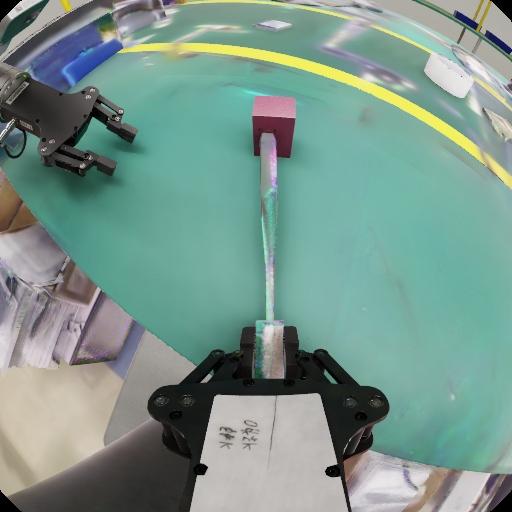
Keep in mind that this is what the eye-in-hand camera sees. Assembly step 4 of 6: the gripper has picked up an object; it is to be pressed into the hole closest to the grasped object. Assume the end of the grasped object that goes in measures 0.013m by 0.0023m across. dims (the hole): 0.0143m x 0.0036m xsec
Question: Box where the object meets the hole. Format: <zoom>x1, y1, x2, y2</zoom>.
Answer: <zoom>220, 100, 320, 200</zoom>
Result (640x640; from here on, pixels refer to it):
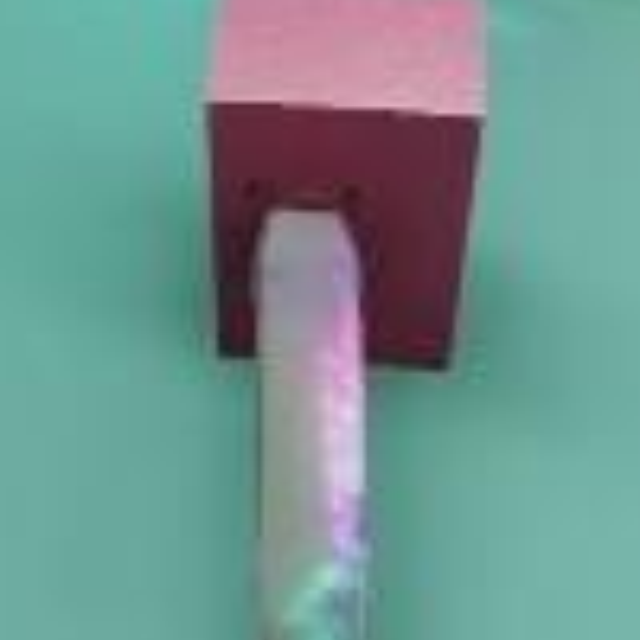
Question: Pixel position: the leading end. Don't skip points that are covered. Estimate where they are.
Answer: (305, 215)
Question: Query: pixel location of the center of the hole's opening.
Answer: (300, 193)
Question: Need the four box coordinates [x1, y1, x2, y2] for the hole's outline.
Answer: [244, 180, 357, 206]
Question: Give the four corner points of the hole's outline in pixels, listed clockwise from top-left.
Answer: (244, 180), (357, 186), (356, 206), (244, 200)
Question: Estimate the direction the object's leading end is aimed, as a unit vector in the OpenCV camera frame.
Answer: [0.01, -0.97, 0.24]
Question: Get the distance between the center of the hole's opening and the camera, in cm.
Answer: 20.3 cm
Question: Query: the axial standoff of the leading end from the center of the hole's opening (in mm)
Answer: 2.0
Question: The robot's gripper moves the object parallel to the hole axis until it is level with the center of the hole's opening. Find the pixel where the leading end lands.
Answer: (306, 205)
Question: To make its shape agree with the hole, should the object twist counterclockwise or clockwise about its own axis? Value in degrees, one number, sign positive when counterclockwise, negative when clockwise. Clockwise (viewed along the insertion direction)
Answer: 7
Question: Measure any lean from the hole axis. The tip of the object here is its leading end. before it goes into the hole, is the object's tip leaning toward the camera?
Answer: yes
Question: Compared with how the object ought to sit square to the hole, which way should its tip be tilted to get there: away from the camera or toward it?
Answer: Away from the camera
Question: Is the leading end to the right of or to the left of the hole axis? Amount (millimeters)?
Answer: 0.8 mm right
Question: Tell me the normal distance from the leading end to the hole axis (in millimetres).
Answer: 2.2
